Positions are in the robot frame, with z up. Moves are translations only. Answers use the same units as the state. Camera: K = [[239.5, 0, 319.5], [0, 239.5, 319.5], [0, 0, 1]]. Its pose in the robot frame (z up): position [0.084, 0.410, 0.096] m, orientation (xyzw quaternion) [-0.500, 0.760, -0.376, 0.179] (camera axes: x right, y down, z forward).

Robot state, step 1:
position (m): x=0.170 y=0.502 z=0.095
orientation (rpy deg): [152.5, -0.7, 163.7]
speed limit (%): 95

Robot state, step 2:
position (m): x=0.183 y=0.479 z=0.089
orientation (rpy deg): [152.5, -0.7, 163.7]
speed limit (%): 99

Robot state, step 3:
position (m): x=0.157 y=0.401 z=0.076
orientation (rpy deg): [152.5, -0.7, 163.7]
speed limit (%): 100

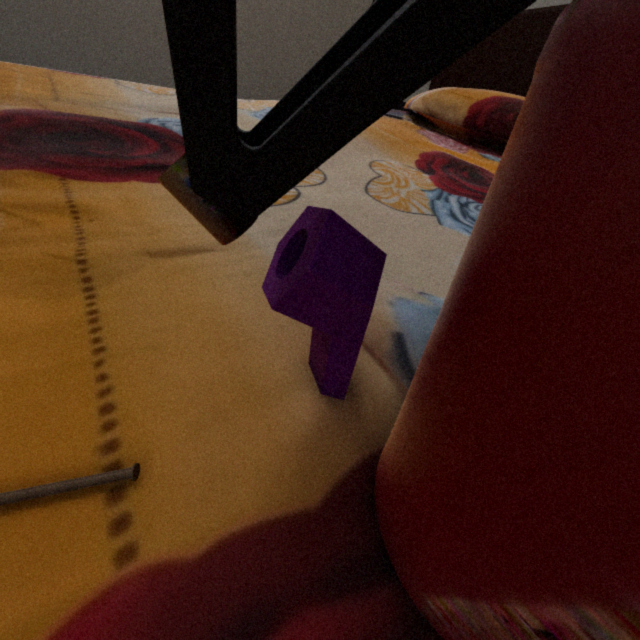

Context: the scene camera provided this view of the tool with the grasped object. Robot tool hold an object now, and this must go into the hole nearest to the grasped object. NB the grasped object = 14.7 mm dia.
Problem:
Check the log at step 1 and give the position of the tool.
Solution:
x=0.170 y=0.502 z=0.095

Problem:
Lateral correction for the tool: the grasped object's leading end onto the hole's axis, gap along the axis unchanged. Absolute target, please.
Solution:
x=0.154 y=0.401 z=0.078

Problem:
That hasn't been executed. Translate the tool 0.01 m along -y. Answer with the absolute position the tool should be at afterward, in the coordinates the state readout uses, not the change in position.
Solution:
x=0.157 y=0.391 z=0.076
